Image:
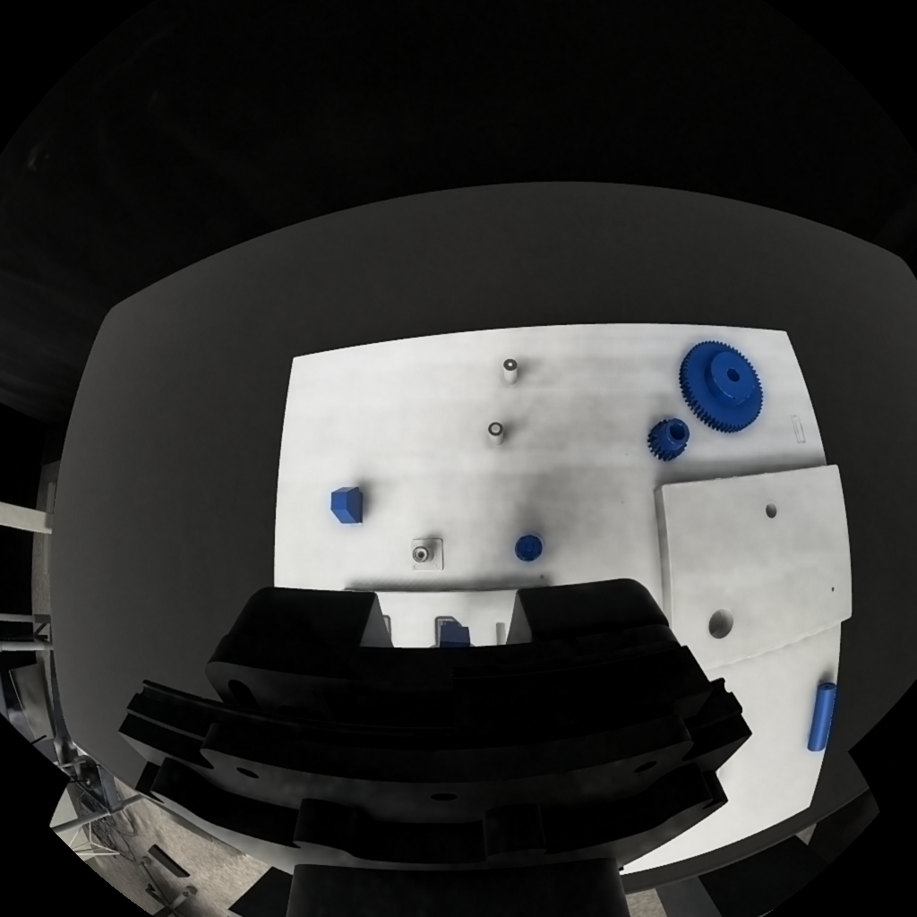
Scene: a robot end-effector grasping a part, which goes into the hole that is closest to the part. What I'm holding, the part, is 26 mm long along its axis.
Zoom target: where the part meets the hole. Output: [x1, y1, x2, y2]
[420, 580, 520, 680]
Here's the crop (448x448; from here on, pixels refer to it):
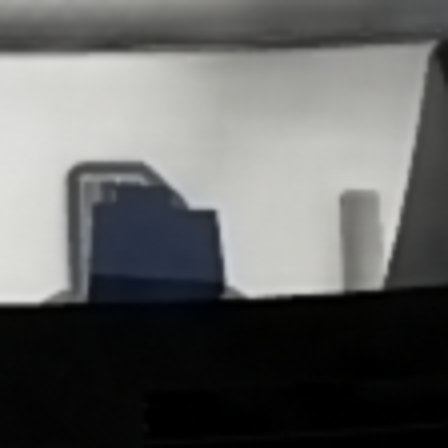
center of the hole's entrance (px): [125, 257]
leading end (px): [146, 255]
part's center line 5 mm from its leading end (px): [146, 276]
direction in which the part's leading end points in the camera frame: [-0.03, 0.01, 1.00]
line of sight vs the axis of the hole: 15°
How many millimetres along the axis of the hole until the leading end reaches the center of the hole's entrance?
Hard to tell when looking along the axis: roughly 11 to 33 mm. A side view would help.
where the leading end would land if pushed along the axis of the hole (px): [175, 218]
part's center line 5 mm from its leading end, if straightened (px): [138, 265]
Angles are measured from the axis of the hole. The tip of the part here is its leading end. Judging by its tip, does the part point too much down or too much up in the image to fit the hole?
up
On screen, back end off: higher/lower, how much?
Lower, 15°
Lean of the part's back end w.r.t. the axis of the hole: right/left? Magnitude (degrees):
right, 9°
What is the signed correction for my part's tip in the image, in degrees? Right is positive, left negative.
9°
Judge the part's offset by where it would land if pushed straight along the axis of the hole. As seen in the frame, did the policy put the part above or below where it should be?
Above
